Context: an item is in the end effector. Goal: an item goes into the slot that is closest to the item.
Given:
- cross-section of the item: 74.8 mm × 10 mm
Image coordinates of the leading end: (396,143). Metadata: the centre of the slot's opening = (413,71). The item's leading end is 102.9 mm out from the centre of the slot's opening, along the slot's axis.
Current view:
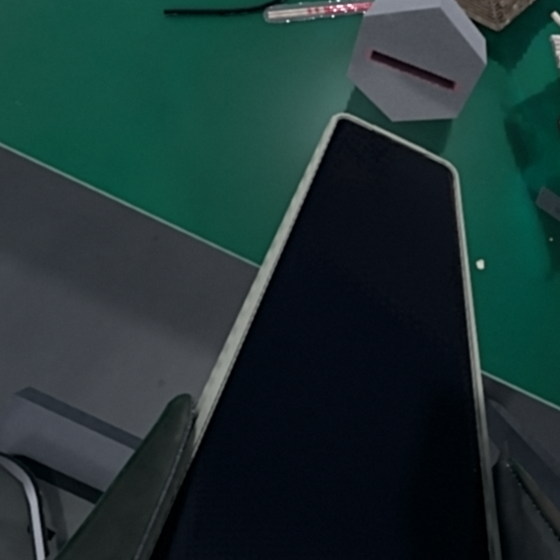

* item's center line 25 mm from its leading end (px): (391,176)
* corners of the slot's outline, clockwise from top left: (372,49), (457,82), (452,91), (368,59)
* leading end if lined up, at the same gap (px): (384,161)
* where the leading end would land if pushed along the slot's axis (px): (422,55)
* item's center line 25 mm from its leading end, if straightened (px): (385,179)
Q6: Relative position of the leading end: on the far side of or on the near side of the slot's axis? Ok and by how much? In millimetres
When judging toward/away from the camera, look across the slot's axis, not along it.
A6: 17 mm to the near side
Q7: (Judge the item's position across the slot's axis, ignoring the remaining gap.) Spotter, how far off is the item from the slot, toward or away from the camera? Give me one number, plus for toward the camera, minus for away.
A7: +17 mm
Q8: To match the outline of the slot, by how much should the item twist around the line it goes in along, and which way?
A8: Anticlockwise, 10°.
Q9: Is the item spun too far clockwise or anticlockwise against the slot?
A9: clockwise
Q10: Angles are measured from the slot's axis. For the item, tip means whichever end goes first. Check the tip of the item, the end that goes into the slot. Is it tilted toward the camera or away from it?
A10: Away from it
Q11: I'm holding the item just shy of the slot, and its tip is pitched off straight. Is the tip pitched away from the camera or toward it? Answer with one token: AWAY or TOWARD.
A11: AWAY
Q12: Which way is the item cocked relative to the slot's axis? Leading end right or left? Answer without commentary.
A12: left
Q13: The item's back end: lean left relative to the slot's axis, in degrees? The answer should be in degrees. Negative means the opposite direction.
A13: -5
